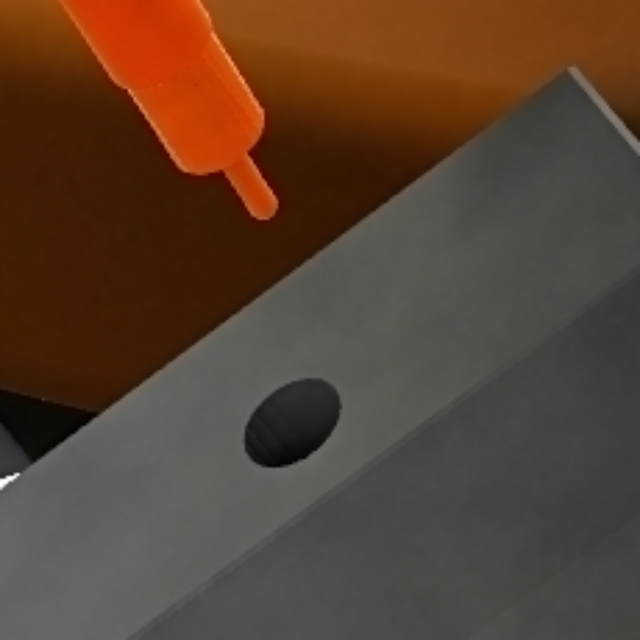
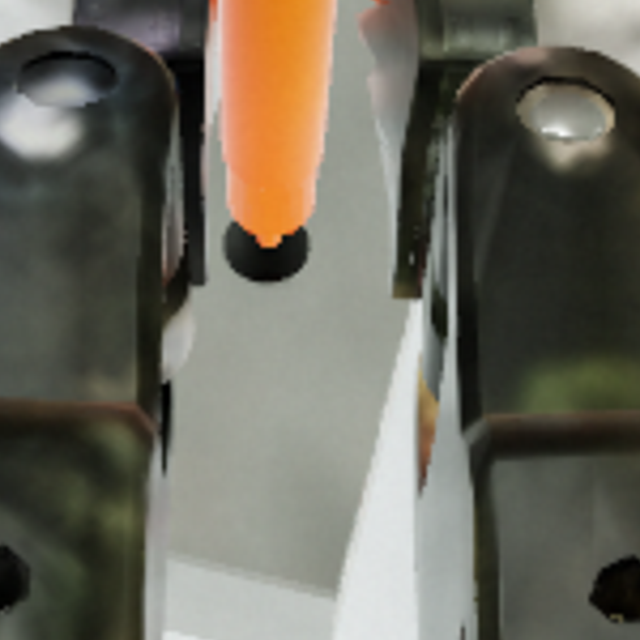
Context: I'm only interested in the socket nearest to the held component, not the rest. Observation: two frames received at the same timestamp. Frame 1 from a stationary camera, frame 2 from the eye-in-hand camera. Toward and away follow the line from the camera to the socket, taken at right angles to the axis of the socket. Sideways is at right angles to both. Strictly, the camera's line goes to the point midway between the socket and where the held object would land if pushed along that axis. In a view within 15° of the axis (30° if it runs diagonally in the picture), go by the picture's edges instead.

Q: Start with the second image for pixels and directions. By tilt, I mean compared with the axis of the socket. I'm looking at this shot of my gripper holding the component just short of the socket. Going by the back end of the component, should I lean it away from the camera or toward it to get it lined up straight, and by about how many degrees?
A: Away from the camera, 4°

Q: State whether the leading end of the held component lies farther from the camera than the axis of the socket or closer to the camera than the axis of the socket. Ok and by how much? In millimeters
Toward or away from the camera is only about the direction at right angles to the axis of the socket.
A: Closer, 9.4 mm

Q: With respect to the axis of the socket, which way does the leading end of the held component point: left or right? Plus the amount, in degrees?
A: 0°
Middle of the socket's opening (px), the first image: [292, 422]
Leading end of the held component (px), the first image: [269, 215]
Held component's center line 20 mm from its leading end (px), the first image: [161, 47]
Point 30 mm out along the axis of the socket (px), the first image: [114, 203]
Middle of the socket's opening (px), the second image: [266, 245]
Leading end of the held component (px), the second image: [269, 240]
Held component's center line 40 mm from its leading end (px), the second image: [277, 31]
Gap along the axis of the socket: 17.8 mm
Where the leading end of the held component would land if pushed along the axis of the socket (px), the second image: [265, 323]
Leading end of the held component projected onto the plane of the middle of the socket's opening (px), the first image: [369, 344]

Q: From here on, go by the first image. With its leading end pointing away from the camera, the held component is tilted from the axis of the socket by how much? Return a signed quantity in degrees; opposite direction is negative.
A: 0

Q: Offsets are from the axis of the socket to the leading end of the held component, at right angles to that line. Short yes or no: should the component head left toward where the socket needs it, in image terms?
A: Yes

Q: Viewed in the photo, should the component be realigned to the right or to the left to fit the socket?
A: Left
